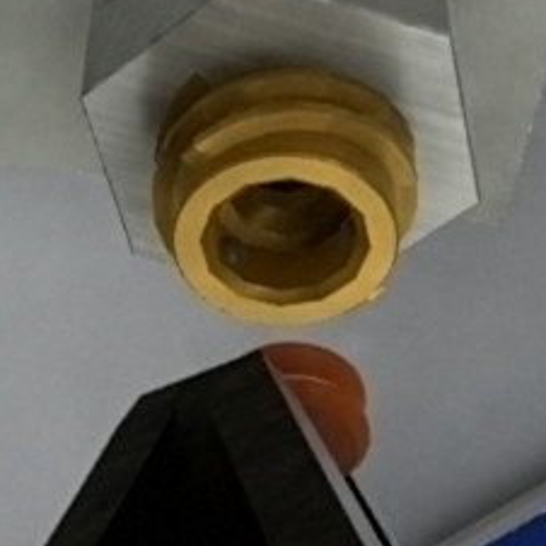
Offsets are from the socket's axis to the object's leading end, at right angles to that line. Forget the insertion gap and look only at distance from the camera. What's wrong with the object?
Too close to the camera.

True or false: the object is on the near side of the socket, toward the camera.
True

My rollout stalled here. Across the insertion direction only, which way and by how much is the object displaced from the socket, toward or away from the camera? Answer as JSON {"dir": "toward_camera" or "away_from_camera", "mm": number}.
{"dir": "toward_camera", "mm": 5}

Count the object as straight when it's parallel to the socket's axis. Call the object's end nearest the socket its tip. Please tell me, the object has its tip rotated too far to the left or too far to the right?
Too far to the left.

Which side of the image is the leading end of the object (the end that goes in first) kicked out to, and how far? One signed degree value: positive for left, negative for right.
3°

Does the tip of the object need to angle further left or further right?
Further right
